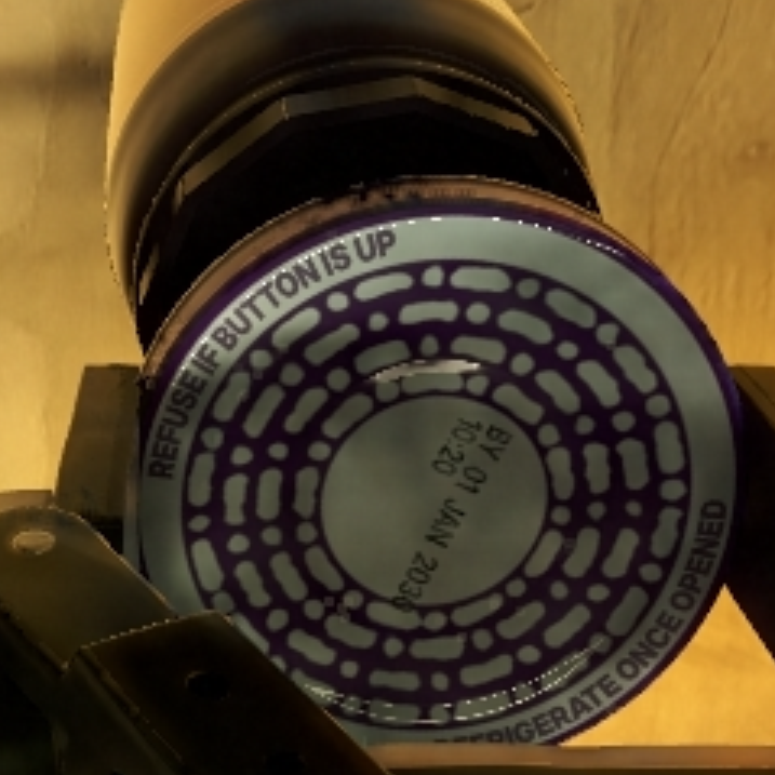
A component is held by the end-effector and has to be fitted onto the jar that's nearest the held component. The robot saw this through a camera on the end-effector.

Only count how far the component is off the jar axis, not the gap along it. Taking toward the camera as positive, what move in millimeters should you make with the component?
5 mm
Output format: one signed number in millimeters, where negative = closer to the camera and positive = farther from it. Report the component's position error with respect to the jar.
5
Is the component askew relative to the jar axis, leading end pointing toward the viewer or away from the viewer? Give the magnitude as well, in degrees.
12° away
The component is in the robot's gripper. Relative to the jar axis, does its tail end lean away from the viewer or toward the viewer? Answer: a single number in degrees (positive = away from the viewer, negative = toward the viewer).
-12
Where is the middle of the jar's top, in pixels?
(377,324)
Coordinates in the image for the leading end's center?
(421,474)
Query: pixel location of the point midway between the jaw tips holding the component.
(403,424)
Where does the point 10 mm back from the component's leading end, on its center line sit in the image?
(436,510)
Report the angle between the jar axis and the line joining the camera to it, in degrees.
29
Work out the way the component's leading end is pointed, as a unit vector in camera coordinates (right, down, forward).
[0.00, -0.31, 0.95]
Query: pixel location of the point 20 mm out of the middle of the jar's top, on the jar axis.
(401,406)
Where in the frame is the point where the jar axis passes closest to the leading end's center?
(410,439)
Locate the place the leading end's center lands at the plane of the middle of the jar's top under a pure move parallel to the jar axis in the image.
(387,356)
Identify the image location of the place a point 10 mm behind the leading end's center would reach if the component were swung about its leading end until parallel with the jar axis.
(437,527)
